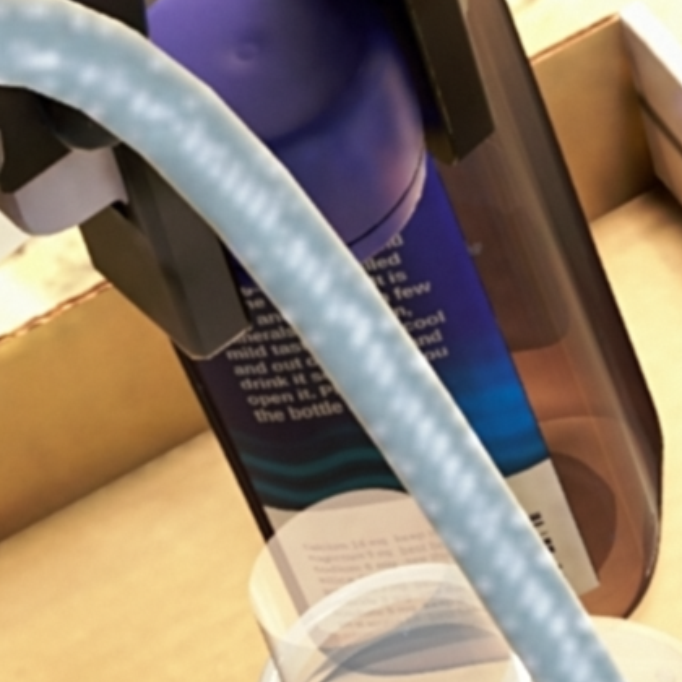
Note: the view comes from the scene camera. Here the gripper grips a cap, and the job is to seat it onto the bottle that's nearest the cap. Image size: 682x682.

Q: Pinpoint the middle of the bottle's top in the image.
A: (349,567)
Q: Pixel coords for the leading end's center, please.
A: (292,186)
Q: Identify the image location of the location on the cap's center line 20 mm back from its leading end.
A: (251,63)
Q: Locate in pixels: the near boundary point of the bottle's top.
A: (378,636)
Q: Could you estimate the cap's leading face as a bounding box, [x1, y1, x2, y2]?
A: [159, 81, 428, 295]
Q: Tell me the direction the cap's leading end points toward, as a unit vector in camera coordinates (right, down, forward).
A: [0.24, 0.55, 0.80]
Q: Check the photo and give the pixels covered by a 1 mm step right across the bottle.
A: 9.2
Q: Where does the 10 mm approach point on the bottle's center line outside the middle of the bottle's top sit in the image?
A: (321,505)
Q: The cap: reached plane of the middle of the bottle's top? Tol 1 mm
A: No
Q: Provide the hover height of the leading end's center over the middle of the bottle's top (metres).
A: 0.0374 m
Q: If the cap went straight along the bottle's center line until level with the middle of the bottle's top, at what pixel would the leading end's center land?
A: (394,427)
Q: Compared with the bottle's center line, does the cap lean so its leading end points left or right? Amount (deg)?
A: Left, 2.8°
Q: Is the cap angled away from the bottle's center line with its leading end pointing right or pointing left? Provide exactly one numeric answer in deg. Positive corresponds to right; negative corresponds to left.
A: -2.8
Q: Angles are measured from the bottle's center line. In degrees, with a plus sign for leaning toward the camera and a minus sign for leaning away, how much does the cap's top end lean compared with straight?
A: +9.2°
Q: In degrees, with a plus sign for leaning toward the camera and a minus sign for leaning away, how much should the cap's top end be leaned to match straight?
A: -9.2°
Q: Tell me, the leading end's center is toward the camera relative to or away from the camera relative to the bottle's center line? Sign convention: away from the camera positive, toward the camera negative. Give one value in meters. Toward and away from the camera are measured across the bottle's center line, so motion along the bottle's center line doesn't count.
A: 0.0178
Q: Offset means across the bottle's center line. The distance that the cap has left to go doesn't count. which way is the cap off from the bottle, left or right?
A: right
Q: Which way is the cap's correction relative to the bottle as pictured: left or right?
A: Left
